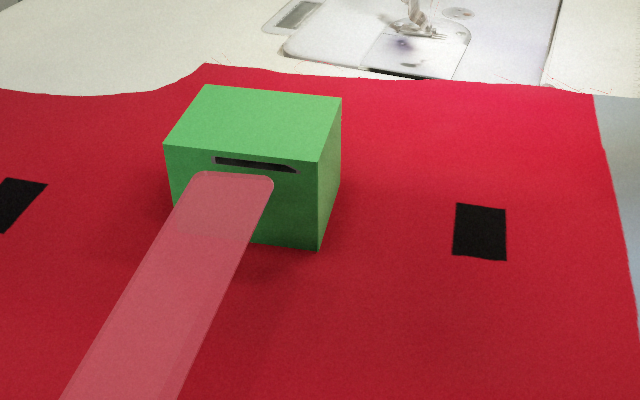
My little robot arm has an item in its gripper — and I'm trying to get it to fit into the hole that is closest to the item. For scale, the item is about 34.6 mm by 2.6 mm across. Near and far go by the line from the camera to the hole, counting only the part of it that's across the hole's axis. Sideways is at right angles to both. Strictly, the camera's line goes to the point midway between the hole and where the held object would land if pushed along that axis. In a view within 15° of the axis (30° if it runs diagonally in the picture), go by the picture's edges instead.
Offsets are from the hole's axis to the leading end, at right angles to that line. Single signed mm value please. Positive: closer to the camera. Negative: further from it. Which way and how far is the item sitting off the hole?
1.7

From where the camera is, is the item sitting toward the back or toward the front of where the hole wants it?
front

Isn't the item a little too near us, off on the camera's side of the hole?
Yes

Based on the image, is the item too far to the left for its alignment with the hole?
Yes

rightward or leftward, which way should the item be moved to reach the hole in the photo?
rightward

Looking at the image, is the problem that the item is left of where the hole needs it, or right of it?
It's left of it.

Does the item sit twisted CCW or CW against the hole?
It sits twisted 6° CCW.

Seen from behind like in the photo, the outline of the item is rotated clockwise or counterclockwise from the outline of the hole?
counterclockwise

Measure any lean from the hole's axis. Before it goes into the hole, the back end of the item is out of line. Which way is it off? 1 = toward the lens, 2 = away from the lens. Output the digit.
2

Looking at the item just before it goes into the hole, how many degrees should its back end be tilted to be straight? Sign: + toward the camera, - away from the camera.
+6°

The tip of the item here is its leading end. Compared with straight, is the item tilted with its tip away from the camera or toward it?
It's tilted with its tip toward the camera.
